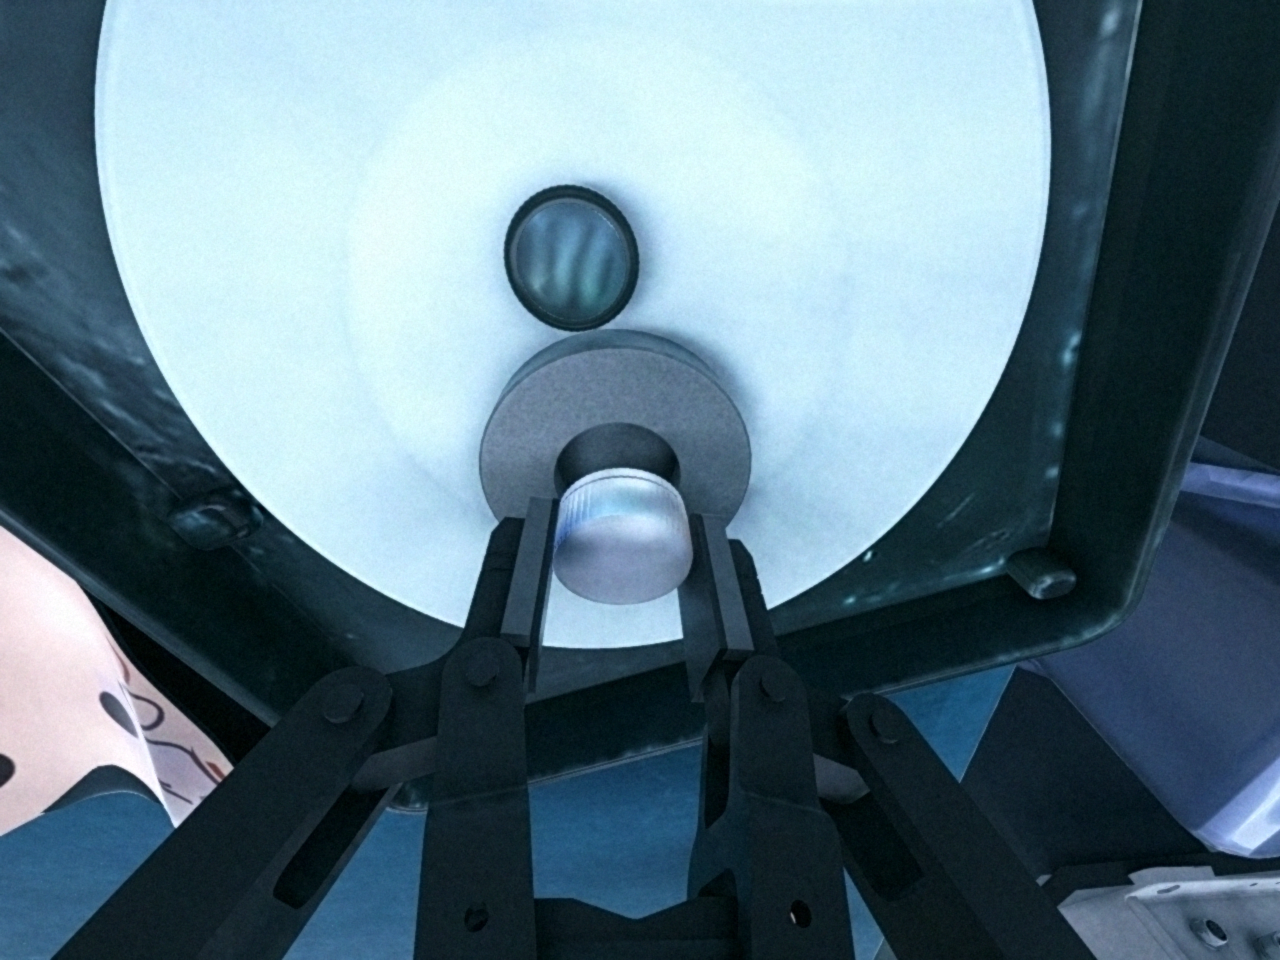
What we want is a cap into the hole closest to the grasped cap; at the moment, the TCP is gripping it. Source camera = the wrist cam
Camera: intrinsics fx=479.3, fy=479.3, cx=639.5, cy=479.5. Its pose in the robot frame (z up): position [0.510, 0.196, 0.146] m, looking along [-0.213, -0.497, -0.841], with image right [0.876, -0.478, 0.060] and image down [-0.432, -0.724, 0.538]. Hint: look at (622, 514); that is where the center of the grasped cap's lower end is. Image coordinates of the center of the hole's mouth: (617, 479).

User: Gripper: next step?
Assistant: Swing the cap's tail end 10° nearer to the camera, pivoting on its leading end. Move the cap 1.3 mm nearer to the camera. Then guide it straight in.
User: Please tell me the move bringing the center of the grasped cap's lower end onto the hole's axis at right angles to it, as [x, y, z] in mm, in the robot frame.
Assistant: [-0.1, 1.5, 0.0]
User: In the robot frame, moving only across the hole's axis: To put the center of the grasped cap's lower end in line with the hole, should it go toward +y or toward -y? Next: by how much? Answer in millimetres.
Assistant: +y, 1.5 mm
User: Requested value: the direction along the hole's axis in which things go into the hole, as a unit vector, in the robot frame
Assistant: [0.00, 0.00, -1.00]
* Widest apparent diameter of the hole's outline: 127 px
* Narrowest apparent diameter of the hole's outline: 107 px
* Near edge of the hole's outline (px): (615, 422)
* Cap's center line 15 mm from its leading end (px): (622, 561)
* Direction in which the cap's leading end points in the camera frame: [-0.03, -0.67, 0.74]
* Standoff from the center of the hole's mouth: 14.8 mm
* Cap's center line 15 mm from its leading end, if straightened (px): (623, 553)
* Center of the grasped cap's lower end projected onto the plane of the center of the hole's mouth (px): (620, 483)
